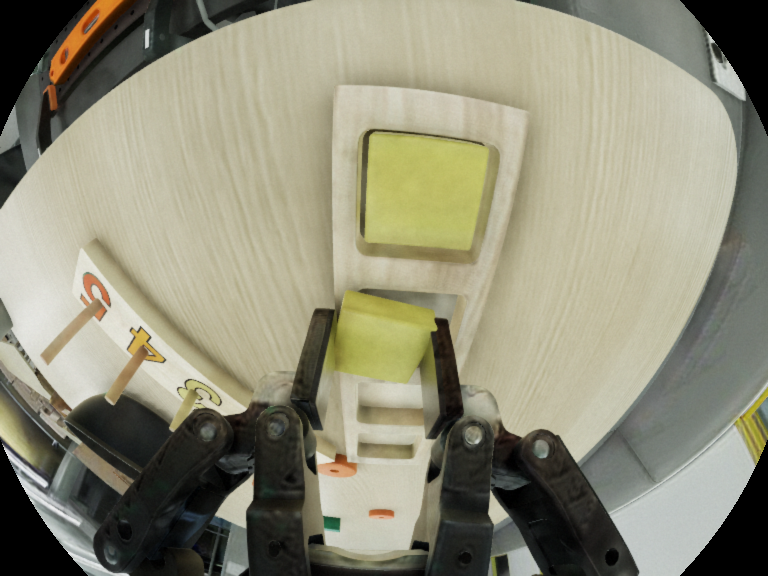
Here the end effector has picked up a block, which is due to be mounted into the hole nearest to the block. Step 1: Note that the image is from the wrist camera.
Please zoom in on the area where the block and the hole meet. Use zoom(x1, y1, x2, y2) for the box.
zoom(230, 190, 490, 450)
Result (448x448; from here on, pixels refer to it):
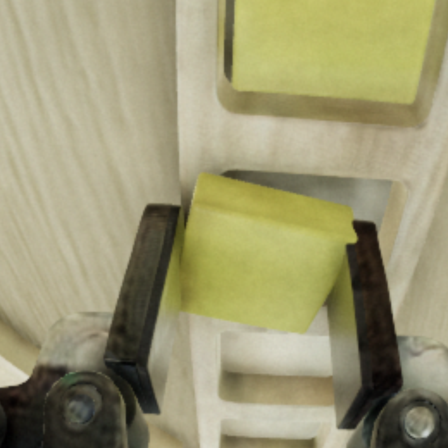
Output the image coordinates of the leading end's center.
[257, 242]
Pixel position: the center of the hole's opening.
[305, 248]
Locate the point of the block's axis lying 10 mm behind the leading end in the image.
[256, 277]
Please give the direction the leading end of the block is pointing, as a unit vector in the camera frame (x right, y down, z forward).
[0.02, -0.59, 0.81]
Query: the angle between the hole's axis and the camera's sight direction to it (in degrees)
43°
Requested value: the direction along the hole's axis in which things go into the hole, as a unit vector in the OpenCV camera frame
[0.02, -0.55, 0.84]
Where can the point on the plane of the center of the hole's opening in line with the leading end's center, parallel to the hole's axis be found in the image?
[258, 239]
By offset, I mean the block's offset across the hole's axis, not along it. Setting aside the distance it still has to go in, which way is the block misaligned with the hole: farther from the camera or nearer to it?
Nearer
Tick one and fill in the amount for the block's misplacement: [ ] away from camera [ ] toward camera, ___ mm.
Toward camera, 2.7 mm
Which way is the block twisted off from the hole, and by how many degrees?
Clockwise, 12°
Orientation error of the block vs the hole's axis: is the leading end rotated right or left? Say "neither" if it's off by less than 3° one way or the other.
neither
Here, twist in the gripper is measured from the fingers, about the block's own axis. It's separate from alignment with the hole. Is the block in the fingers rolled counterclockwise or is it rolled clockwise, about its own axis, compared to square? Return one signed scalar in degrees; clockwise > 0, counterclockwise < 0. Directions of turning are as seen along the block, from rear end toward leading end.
12
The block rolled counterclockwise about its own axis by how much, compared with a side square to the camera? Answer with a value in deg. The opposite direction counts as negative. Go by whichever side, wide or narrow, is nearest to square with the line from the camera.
-13
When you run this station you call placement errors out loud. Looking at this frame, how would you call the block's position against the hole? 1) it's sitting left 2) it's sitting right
1
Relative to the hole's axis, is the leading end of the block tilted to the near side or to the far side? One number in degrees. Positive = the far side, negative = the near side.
-3
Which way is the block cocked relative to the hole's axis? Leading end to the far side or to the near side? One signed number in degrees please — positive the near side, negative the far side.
3
